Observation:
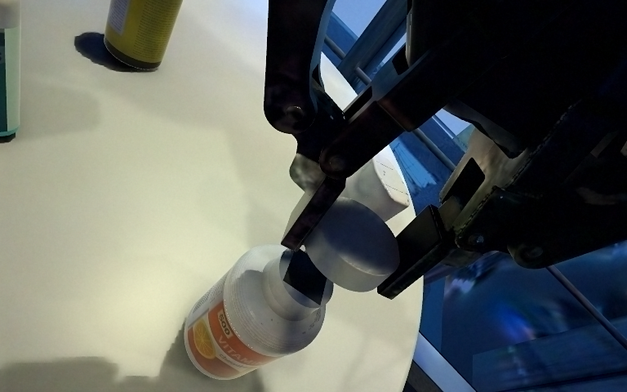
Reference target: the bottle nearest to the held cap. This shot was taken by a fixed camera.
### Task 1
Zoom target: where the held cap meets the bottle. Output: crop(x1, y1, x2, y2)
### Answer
crop(240, 160, 390, 310)
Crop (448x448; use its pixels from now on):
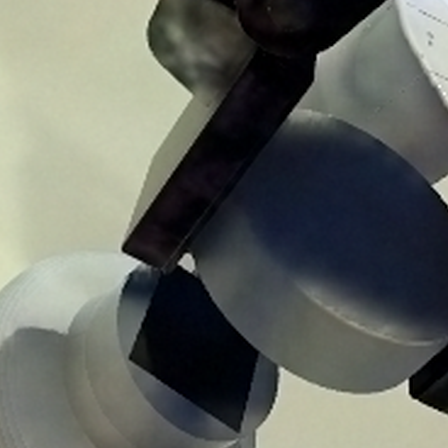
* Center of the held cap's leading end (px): [312, 265]
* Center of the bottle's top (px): [202, 341]
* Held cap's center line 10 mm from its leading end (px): [350, 222]
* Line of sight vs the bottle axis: 43.9°
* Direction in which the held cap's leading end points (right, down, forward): [-0.46, 0.69, 0.56]
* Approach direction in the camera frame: [-0.59, 0.56, 0.58]
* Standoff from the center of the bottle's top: 25.1 mm
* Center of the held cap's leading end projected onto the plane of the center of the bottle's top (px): [209, 337]
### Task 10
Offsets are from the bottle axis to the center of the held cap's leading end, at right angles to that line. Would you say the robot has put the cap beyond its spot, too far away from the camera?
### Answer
Yes
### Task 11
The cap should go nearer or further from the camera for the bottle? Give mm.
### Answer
Nearer, 1.7 mm.
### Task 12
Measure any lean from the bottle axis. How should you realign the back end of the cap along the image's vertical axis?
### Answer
Tilt it down
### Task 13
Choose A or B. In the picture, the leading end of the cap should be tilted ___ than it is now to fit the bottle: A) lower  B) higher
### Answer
B
